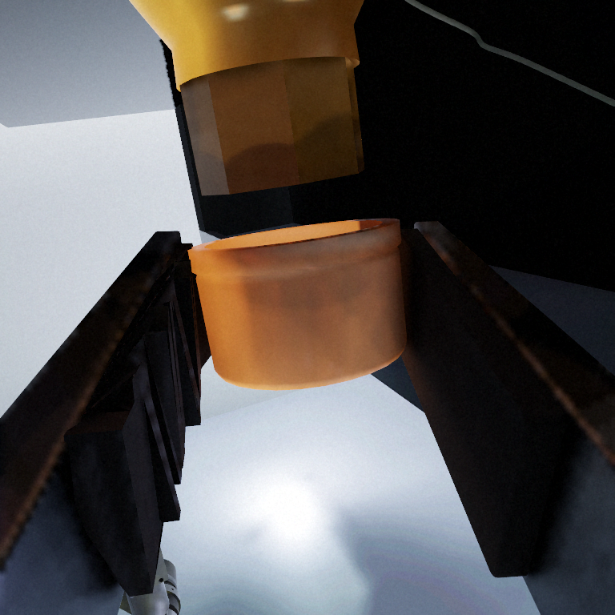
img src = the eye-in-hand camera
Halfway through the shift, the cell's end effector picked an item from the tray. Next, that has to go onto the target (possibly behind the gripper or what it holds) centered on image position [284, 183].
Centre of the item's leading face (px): (293, 233)
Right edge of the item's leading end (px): (397, 218)
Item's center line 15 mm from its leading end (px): (307, 330)
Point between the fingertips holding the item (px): (300, 286)
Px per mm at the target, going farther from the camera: 0.3
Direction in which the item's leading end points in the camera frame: [-0.14, -0.97, -0.22]
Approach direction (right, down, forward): [-0.14, -0.95, -0.29]
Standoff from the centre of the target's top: 0.70 cm
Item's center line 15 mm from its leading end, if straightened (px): (307, 328)
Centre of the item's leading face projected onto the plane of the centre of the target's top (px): (286, 185)

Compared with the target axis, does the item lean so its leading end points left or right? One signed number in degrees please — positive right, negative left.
0

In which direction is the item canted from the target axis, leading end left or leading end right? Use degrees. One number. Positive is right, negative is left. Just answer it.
0

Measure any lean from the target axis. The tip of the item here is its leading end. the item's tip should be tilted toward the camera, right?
yes

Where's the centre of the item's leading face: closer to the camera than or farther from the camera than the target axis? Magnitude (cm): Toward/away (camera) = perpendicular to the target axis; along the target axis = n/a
Unclear from this view: somewhere between 0.80 cm closer and 0.40 cm farther. A closer look or another angle would help.
